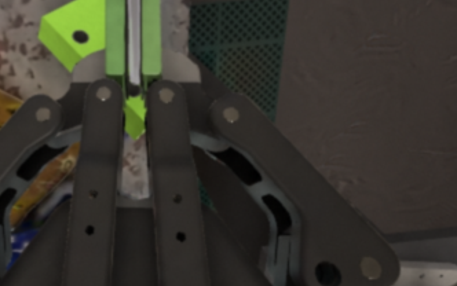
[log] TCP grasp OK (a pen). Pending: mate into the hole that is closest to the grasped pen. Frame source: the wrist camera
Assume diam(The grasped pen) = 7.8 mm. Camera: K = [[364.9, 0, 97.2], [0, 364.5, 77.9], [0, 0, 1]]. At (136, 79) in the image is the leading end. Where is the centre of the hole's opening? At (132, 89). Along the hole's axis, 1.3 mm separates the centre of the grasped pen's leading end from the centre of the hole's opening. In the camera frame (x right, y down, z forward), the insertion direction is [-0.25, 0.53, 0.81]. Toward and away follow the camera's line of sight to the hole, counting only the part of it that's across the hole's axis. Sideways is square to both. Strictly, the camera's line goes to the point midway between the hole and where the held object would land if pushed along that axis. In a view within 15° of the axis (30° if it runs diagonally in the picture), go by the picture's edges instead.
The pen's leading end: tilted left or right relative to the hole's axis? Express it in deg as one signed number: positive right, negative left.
12

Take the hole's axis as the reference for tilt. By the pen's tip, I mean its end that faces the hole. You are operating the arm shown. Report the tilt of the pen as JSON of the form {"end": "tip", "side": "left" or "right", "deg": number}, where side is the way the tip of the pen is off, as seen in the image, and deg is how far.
{"end": "tip", "side": "right", "deg": 12}

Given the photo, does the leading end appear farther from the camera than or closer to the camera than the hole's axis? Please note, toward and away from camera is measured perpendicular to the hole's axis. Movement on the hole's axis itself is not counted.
Farther

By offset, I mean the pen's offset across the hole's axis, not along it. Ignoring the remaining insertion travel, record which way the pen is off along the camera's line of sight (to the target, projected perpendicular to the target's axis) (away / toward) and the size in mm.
Away, 6 mm

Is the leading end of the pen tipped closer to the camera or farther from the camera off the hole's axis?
Farther
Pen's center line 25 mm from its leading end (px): (135, 59)
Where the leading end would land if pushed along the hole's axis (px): (135, 80)
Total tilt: 23 degrees
